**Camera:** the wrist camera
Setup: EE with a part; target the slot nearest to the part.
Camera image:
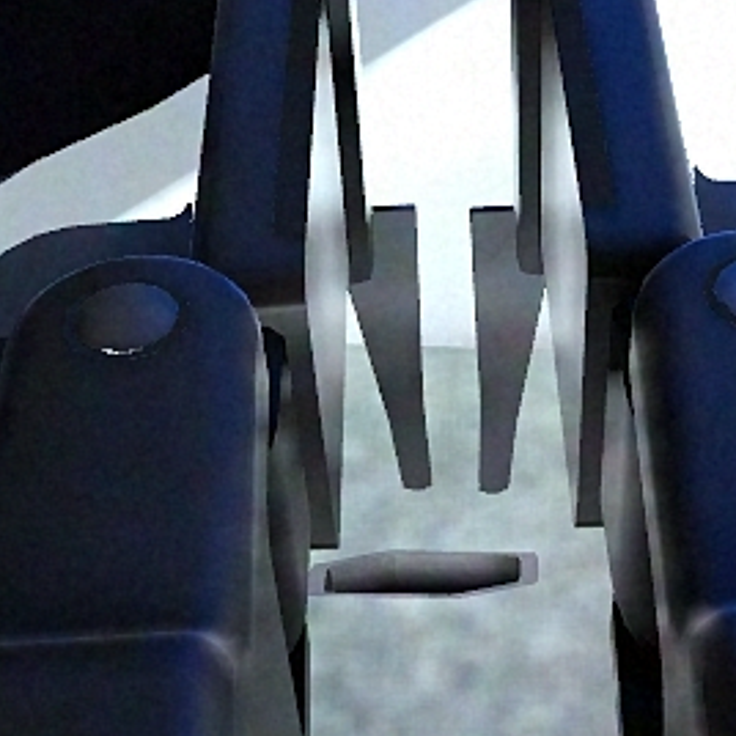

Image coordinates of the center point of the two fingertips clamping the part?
[436, 58]
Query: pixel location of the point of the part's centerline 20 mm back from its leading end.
[446, 296]
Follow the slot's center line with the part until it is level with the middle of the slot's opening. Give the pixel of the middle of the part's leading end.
[457, 542]
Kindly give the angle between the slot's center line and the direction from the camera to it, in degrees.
46
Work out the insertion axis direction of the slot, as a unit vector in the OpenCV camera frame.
[0.03, 0.78, 0.63]
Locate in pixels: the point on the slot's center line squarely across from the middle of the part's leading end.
[419, 520]
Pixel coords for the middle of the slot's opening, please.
[422, 573]
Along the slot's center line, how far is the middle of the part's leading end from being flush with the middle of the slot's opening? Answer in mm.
6.3 mm
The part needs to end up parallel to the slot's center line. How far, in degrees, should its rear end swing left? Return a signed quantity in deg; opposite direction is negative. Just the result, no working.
0
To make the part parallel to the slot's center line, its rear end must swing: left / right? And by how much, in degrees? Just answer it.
0 degrees
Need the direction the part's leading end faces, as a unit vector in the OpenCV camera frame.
[0.04, 0.78, 0.62]
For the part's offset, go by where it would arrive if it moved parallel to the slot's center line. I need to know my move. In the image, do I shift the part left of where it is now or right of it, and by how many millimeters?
Left of it, 3.2 mm
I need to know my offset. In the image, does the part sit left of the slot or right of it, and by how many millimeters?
Right of it, 3.2 mm
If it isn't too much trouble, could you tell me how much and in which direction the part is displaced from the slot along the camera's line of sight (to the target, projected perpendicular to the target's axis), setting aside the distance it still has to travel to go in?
3.8 mm away from the camera
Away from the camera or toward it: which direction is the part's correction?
Toward the camera.
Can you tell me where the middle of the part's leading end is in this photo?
[455, 489]
